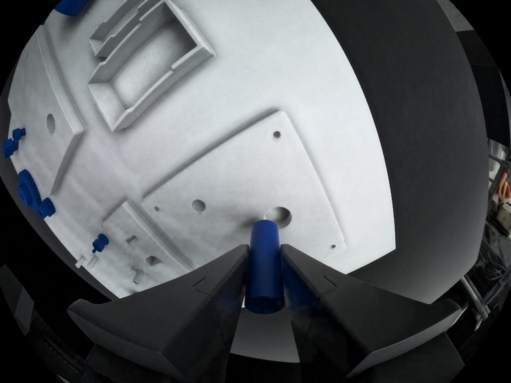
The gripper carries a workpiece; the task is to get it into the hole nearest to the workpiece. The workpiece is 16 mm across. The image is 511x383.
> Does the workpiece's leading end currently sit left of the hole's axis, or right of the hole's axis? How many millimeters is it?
left, 8 mm
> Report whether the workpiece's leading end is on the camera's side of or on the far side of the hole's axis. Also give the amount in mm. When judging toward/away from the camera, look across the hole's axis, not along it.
far side, 1 mm
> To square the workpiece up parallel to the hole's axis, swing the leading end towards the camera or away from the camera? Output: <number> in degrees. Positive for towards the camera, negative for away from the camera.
+1
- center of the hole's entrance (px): [277, 218]
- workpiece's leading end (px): [264, 230]
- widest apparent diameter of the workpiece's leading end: 28 px
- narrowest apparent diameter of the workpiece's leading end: 21 px
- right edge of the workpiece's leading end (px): [278, 229]
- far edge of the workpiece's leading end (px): [265, 240]
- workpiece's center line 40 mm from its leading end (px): [264, 288]
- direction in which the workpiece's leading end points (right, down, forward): [0.03, -0.46, 0.89]
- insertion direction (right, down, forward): [0.03, -0.47, 0.88]
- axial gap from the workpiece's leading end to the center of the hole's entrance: 9 mm
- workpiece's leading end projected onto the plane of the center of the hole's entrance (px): [264, 220]
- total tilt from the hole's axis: 1 deg
